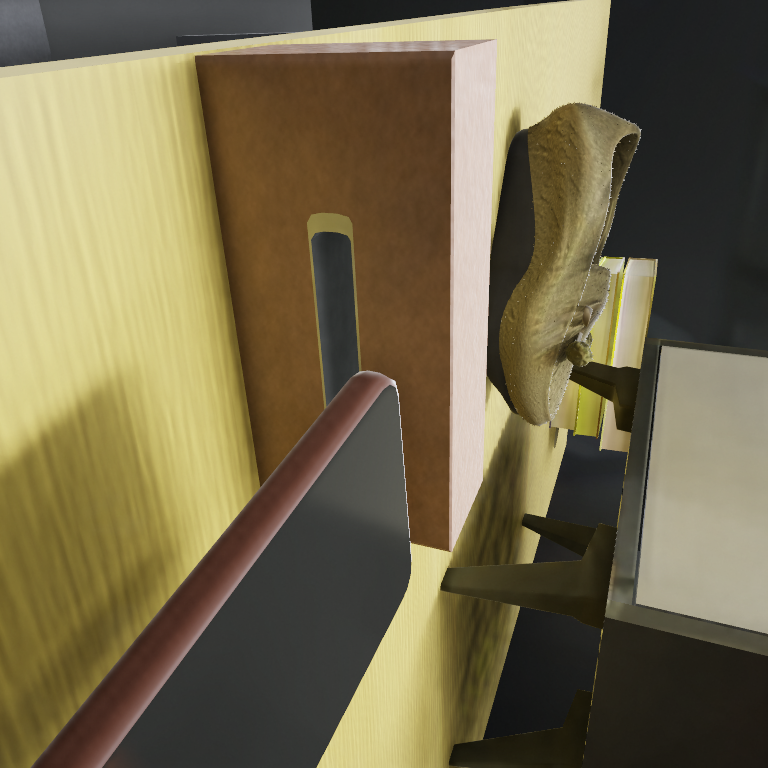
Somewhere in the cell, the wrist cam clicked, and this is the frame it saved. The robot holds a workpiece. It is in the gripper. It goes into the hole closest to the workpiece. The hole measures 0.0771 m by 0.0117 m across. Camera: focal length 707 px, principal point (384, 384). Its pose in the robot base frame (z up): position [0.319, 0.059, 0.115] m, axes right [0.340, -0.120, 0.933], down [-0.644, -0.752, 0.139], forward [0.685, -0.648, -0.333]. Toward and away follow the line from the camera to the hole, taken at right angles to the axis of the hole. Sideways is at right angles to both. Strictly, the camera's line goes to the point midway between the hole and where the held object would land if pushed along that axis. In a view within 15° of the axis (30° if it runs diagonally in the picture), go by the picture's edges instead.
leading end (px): (393, 478)
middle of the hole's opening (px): (340, 362)
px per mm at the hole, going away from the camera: 2.8
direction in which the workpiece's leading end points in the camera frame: [0.42, -0.56, 0.72]
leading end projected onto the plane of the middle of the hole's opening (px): (430, 417)
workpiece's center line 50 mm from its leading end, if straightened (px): (303, 625)
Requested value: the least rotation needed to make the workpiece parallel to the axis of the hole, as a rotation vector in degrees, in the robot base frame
[1, 4, -7]
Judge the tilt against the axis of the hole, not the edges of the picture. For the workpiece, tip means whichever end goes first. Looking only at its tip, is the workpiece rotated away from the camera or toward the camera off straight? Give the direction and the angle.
Toward the camera, 8°
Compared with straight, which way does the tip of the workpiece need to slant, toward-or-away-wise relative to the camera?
Away from the camera
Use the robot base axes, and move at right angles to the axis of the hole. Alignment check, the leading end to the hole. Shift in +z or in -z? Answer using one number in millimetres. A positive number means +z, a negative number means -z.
-27.5
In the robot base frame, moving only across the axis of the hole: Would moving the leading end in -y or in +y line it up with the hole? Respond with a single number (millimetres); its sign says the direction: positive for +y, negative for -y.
+13.6
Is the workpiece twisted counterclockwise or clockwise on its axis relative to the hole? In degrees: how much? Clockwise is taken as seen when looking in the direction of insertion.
clockwise, 1°
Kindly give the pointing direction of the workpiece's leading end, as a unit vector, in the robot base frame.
[0.99, -0.10, 0.07]
